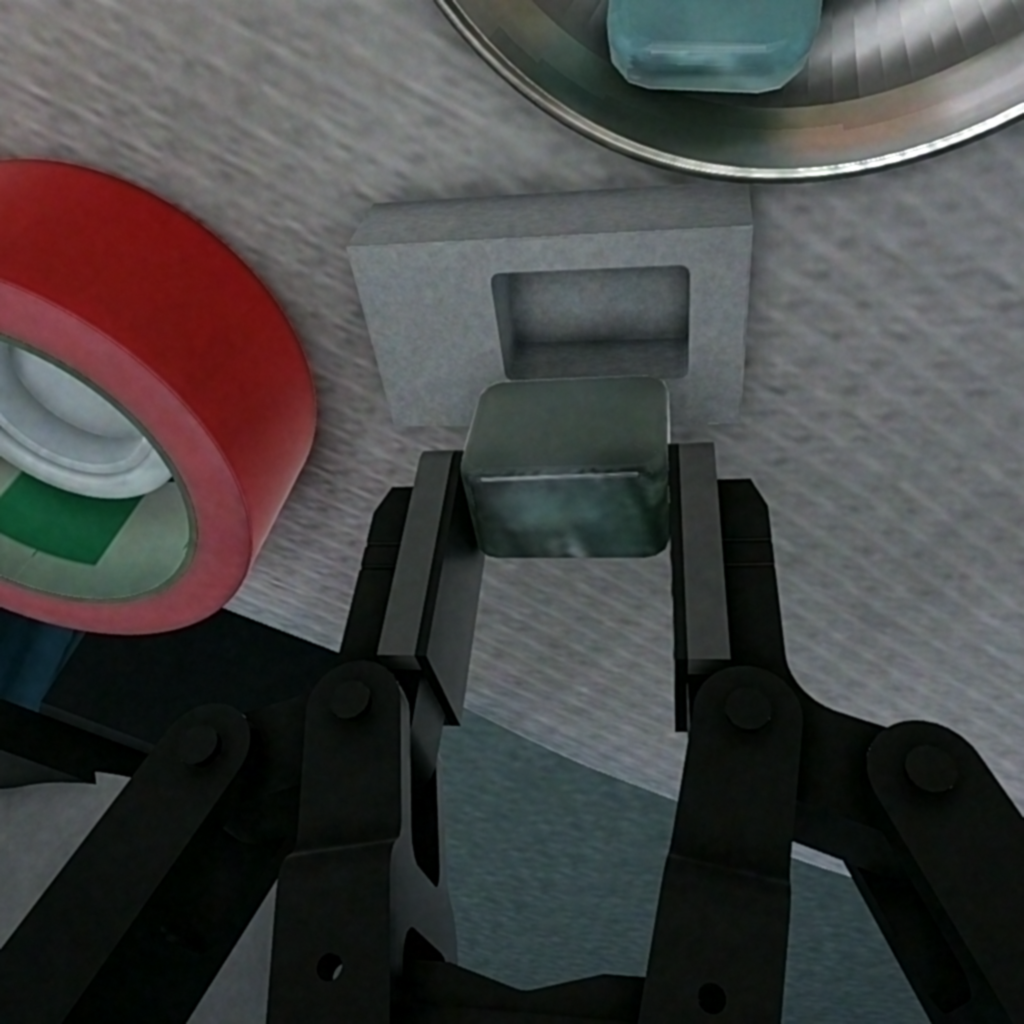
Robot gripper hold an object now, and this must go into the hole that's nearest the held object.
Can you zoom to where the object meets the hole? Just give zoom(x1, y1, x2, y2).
zoom(350, 190, 800, 640)
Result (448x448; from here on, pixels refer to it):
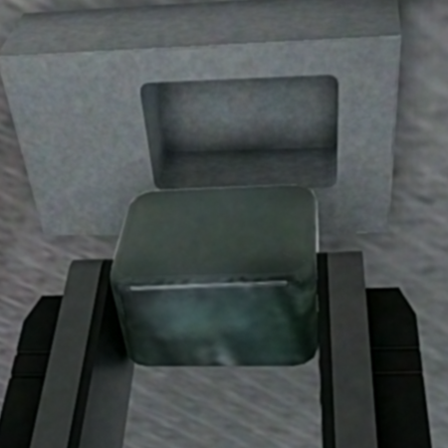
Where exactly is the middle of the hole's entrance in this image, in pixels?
(240, 136)
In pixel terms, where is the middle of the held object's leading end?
(227, 228)
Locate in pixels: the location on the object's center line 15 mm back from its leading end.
(219, 284)
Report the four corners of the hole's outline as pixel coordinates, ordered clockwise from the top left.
(138, 83), (338, 74), (337, 187), (155, 191)
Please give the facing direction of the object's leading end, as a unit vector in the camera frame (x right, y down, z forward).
[0.14, -0.67, 0.73]
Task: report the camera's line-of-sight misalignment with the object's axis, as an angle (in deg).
37°
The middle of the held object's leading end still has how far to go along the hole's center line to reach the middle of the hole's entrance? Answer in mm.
27 mm
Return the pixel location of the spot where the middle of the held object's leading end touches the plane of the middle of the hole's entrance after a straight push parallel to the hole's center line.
(240, 146)
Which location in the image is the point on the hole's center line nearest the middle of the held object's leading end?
(227, 218)
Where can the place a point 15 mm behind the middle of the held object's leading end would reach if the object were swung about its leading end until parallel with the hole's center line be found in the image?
(218, 285)
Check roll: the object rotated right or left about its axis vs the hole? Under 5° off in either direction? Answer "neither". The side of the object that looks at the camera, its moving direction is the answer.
neither
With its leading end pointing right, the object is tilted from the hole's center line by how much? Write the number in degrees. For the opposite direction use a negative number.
-1
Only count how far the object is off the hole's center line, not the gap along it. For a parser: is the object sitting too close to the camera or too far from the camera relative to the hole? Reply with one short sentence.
It is too far from the camera.
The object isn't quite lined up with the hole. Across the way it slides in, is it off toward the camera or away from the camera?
away
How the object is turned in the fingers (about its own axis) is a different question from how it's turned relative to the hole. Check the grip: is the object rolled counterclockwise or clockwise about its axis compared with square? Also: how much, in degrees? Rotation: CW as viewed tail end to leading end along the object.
Counterclockwise, 1°
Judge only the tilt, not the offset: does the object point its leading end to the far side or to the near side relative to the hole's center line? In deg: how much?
0°
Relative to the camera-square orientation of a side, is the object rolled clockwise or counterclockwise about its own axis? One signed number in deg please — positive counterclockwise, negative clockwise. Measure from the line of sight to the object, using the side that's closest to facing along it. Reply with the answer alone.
+12
